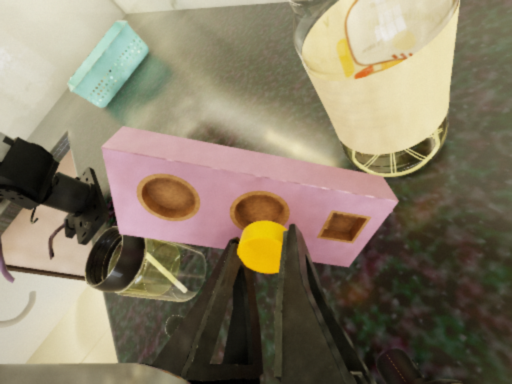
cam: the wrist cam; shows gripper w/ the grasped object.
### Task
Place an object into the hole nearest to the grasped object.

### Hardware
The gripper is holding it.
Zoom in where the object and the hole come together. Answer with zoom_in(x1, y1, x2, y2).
zoom_in(200, 170, 310, 280)
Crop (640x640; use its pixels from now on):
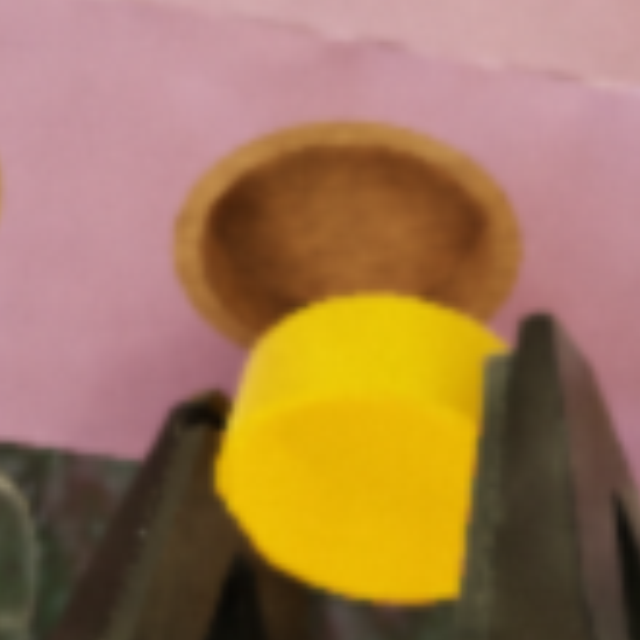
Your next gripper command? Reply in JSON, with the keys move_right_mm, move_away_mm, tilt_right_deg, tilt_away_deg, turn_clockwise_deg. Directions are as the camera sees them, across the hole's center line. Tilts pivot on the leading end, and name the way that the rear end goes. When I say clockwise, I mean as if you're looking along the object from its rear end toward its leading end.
{"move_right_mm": -4.4, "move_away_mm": -2.8, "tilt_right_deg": 8, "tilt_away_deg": 2, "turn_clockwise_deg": 0}
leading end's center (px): [391, 398]
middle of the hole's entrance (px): [346, 256]
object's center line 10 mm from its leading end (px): [378, 479]
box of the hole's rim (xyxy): [199, 142, 494, 357]
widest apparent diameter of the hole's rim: 295 px
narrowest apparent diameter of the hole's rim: 213 px
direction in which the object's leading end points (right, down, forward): [0.16, -0.59, 0.79]
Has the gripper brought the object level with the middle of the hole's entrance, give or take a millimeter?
no
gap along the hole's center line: 16.6 mm
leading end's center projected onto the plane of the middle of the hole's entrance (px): [389, 275]
